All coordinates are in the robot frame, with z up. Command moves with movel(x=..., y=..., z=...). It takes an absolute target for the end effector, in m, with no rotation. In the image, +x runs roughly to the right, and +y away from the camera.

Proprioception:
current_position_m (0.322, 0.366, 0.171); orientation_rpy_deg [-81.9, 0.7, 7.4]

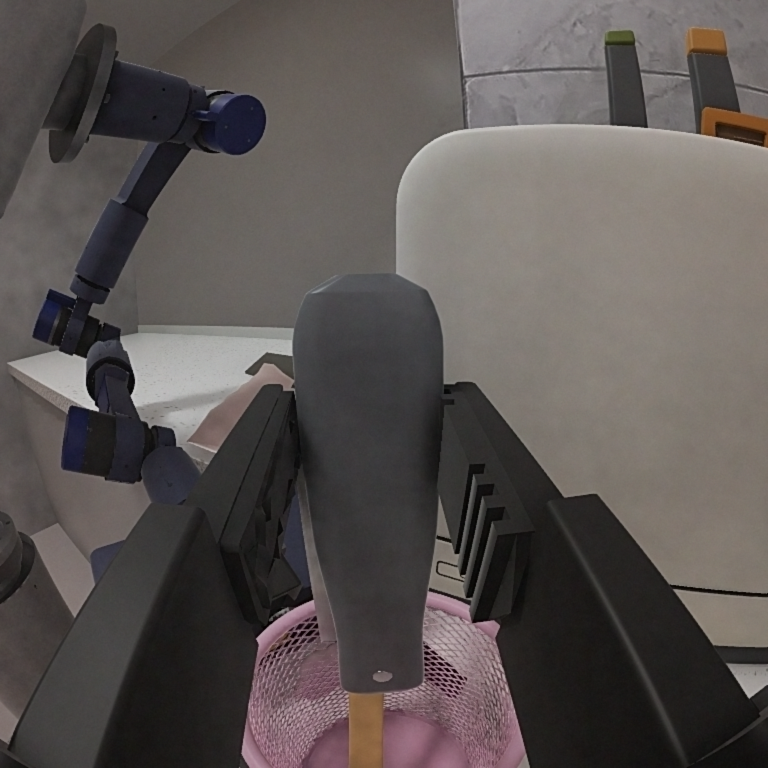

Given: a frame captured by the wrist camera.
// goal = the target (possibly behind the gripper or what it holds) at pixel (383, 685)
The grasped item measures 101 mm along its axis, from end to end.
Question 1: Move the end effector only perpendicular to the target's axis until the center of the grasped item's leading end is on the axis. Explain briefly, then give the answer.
Now at (0.322, 0.366, 0.171)
Move by (0.000, 0.001, 0.000)
x: 0.322 + 0.000 = 0.322
y: 0.366 + 0.001 = 0.367
z: 0.171 + 0.000 = 0.171
Answer: movel(x=0.322, y=0.367, z=0.171)
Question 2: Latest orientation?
[-81.9, 0.7, 7.4]
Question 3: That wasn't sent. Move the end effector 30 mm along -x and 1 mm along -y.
movel(x=0.292, y=0.365, z=0.171)
